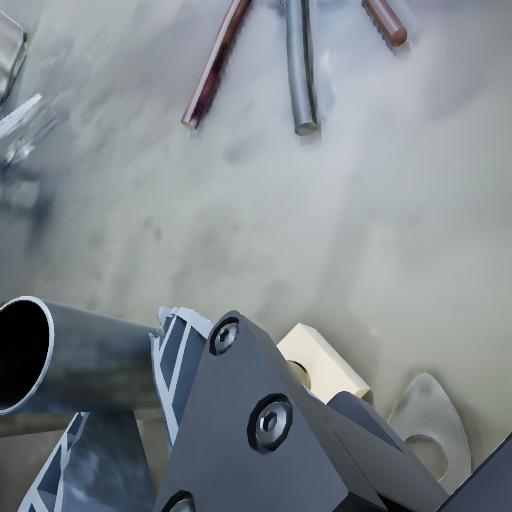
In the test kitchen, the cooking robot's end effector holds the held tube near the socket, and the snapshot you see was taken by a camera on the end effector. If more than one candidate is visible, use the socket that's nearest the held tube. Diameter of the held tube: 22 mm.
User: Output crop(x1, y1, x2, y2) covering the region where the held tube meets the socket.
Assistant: crop(240, 340, 340, 440)
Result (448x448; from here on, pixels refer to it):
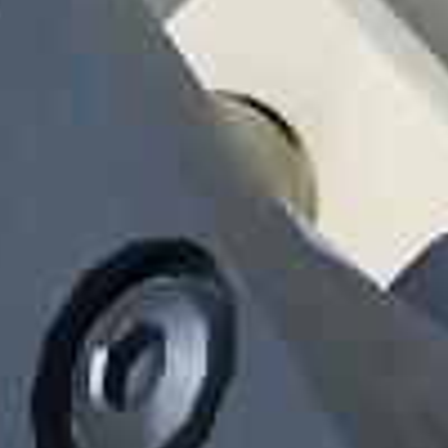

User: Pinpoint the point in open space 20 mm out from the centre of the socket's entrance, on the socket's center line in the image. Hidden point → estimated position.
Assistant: (156, 197)

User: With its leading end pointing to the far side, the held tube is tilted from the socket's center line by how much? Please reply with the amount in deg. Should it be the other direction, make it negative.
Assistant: 1

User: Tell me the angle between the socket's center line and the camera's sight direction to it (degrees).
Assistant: 21 deg

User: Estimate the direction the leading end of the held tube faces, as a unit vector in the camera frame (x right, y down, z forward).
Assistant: [0.40, 0.32, 0.86]

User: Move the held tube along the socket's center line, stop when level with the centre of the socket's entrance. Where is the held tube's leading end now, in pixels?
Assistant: (222, 193)

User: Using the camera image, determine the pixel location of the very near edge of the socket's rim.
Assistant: (318, 194)

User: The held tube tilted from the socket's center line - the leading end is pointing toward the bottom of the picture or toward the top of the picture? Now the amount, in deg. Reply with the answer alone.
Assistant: down, 2 deg

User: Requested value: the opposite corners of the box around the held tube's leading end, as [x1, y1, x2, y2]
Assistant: [128, 98, 303, 292]

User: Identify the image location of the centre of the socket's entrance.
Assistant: (219, 196)

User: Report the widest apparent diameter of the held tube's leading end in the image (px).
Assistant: 194 px

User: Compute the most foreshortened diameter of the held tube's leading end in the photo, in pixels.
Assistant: 174 px

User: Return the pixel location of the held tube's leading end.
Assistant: (214, 193)
